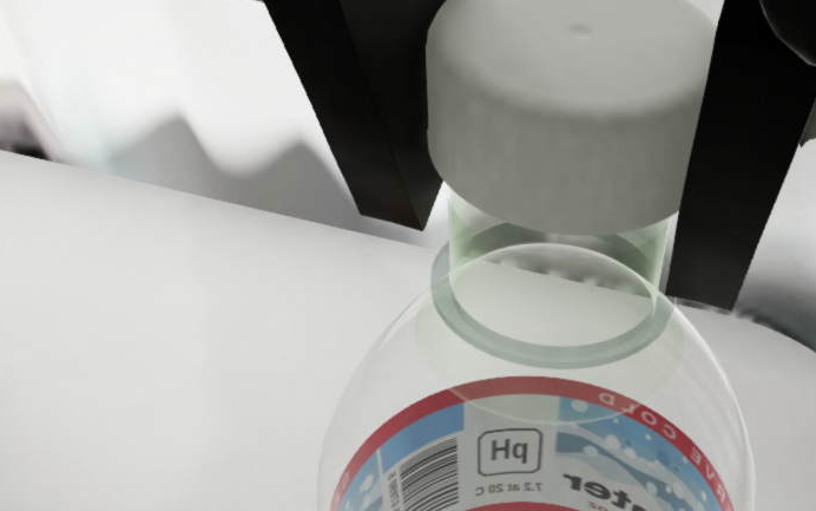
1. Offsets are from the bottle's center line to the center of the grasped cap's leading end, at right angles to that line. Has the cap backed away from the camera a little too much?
No

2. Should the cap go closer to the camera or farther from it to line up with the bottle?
Farther

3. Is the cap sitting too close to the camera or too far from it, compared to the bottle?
Too close

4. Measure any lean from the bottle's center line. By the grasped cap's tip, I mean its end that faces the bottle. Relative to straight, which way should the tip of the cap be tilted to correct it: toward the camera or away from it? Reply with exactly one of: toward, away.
toward

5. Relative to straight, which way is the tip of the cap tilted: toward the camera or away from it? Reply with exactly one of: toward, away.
away

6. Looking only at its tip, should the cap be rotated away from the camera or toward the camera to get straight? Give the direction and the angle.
Toward the camera, 6°
